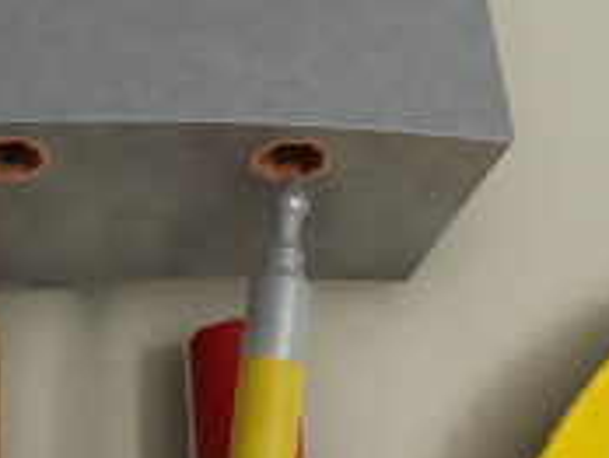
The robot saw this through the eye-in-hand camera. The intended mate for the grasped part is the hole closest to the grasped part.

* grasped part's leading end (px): (291, 179)
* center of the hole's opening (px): (290, 160)
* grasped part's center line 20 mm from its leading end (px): (278, 300)
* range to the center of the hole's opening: 17.2 cm
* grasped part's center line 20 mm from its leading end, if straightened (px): (302, 297)
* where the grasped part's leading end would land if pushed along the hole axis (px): (290, 160)
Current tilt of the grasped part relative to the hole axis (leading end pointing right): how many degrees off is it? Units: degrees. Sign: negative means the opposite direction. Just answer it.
10.3
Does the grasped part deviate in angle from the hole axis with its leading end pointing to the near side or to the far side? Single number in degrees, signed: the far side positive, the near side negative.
-3.4
